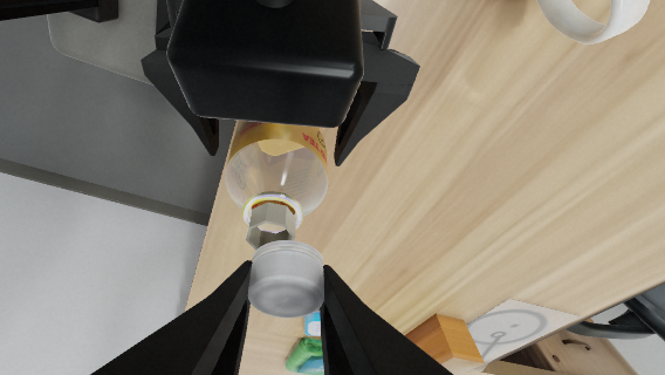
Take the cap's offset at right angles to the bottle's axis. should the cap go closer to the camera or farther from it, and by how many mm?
farther from the camera, 4.8 mm
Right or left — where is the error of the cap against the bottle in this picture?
Right
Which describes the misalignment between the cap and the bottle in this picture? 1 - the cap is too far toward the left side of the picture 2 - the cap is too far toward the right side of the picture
2
